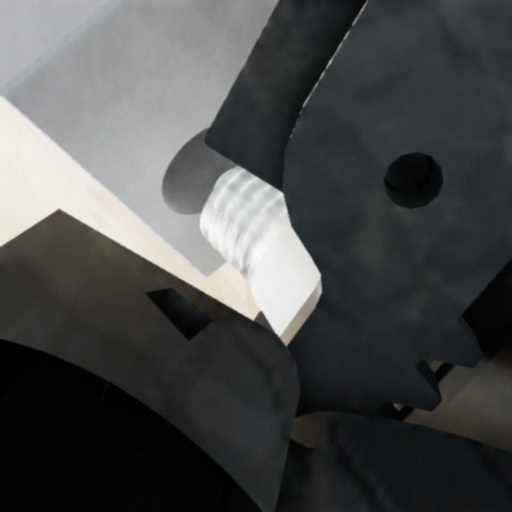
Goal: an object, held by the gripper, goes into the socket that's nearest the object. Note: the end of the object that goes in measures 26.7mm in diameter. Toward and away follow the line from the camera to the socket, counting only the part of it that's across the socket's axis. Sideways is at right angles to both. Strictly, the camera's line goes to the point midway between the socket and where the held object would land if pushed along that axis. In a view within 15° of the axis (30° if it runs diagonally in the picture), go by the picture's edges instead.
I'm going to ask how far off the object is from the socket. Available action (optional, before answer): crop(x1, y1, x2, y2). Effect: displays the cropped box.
crop(100, 30, 370, 300)
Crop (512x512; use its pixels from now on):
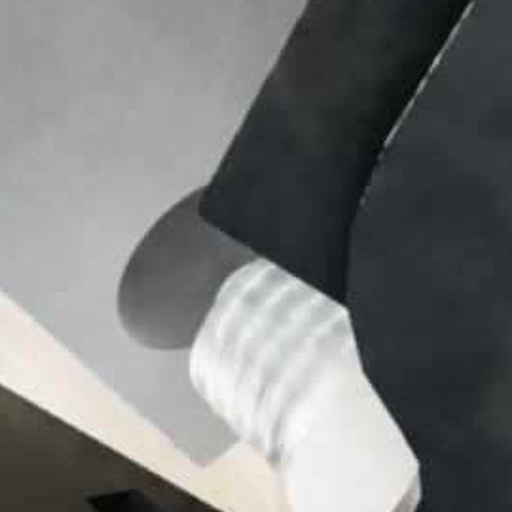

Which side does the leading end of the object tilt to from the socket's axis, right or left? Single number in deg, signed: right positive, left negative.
-6

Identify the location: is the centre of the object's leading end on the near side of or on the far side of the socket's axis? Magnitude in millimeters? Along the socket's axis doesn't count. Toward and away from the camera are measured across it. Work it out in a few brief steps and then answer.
Leading end at [235, 286], socket at [217, 265]
Gap along the axis ≈ 1.0 mm
Pushed straight in, it lands at [231, 281]
Its miss has a component of 21.3 px to the far side
Scale that way ≈ 4.57 px/mm
Offset = 21.3 / 4.57 = 4.7 mm
Answer: 4.7 mm to the far side
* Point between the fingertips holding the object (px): [438, 436]
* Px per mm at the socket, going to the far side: 4.7
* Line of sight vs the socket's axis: 54°
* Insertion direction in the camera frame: [-0.57, -0.70, 0.44]
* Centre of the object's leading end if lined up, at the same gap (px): [221, 270]
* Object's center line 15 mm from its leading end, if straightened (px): [302, 364]
